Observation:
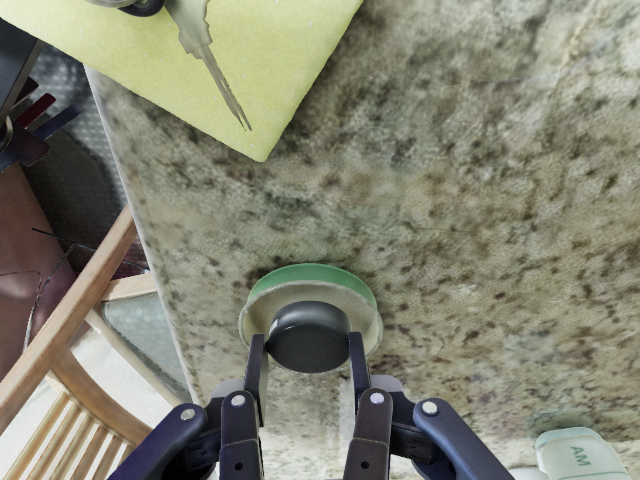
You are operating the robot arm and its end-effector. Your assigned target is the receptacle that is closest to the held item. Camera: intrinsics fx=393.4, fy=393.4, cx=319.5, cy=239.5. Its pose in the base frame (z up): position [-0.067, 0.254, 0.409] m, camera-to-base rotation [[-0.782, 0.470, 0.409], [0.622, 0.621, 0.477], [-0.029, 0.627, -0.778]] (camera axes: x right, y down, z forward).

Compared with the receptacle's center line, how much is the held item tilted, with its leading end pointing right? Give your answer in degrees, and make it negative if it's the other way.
-1

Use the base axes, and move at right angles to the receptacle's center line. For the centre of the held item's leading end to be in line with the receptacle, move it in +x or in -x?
+x

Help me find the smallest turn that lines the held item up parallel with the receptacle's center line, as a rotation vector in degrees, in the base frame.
[1, 1, 0]

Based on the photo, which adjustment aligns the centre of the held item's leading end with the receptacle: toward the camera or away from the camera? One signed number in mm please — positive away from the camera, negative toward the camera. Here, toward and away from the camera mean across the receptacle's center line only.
8.1

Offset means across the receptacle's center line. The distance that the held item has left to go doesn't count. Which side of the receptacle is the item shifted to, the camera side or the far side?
The camera side, 8.1 mm.

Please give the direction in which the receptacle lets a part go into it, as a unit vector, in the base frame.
[0.00, 0.00, -1.00]

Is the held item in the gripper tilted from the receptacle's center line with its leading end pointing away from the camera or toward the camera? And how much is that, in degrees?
0 degrees

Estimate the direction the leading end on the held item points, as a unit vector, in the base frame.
[0.01, -0.01, -1.00]

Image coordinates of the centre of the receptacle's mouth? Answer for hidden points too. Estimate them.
(310, 333)

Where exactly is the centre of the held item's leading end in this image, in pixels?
(311, 327)

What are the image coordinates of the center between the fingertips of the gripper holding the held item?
(310, 347)

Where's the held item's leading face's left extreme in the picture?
(270, 325)

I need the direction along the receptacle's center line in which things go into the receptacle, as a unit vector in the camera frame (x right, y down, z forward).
[0.03, -0.63, 0.78]

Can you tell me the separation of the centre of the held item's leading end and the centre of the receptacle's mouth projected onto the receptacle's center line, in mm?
2.3 mm

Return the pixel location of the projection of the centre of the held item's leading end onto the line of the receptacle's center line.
(310, 337)

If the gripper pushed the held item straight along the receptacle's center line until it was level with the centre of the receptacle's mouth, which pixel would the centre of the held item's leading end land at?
(311, 323)

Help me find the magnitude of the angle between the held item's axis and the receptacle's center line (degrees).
1 degree
